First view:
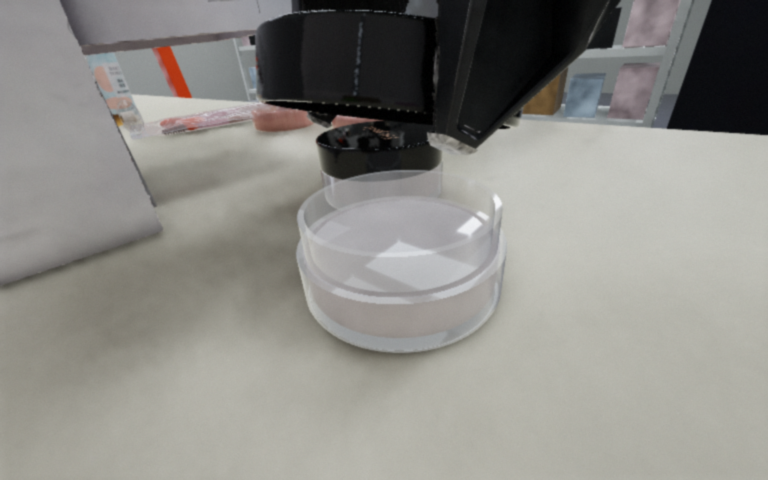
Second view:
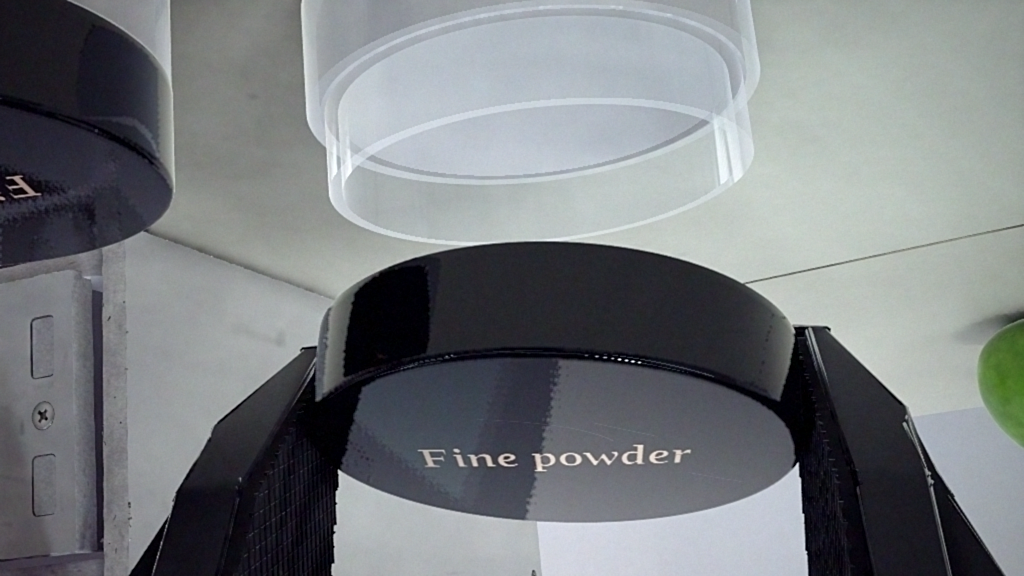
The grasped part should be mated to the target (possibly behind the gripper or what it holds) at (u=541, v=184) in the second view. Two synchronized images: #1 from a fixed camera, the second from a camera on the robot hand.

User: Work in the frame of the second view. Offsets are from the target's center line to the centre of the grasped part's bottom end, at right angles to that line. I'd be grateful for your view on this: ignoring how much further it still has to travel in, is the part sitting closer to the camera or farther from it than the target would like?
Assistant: farther

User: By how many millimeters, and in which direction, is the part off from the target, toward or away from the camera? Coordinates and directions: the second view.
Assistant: 1.0 mm away from the camera

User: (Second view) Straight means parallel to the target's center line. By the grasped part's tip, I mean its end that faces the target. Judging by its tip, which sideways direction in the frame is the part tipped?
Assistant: Right

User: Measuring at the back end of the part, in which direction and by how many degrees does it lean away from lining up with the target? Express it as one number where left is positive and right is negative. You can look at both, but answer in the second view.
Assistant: +7°

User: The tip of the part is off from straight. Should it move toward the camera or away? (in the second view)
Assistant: toward

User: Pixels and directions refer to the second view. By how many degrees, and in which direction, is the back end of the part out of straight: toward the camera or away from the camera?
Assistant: 14°, toward the camera

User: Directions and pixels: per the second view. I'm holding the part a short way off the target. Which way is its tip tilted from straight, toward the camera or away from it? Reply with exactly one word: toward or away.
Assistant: away
